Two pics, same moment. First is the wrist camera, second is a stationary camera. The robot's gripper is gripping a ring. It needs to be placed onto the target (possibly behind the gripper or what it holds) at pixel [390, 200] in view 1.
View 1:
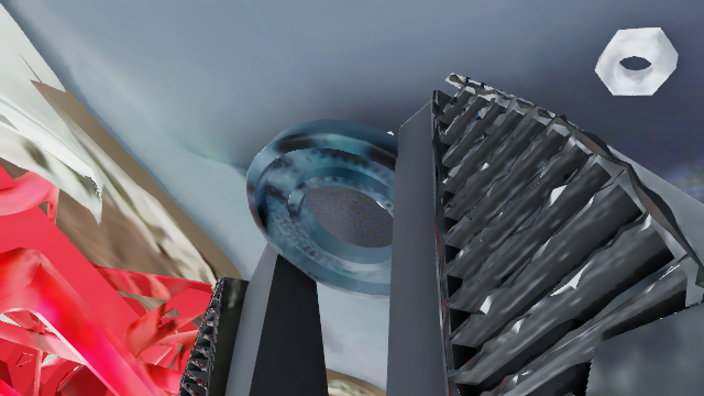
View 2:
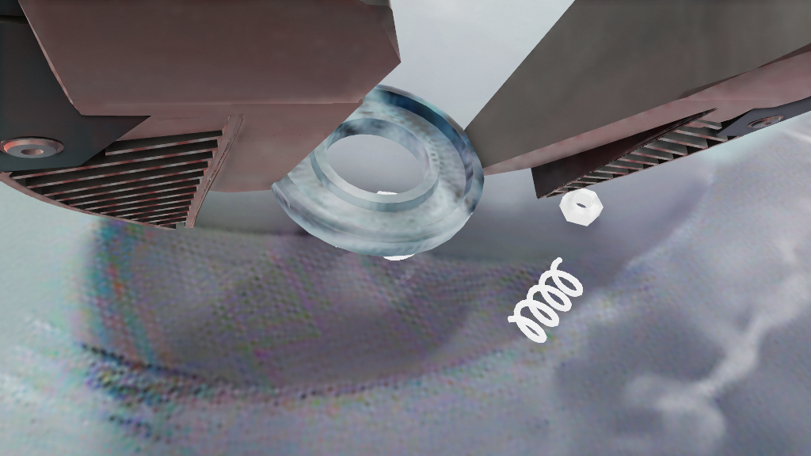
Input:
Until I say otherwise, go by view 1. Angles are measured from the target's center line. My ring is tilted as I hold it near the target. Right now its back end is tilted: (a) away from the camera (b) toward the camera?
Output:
b

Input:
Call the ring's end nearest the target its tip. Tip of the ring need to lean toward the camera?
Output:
Yes

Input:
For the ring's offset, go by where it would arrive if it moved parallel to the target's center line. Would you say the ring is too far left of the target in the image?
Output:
Yes

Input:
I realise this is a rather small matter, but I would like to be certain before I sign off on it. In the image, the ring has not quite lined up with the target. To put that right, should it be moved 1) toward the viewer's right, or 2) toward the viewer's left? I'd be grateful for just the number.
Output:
1

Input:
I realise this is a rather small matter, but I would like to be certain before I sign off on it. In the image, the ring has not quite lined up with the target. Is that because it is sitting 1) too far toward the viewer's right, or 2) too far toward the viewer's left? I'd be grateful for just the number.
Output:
2

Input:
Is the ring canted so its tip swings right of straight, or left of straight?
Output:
Left

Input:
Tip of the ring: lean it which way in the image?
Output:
Right

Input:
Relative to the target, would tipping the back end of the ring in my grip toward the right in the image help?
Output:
No
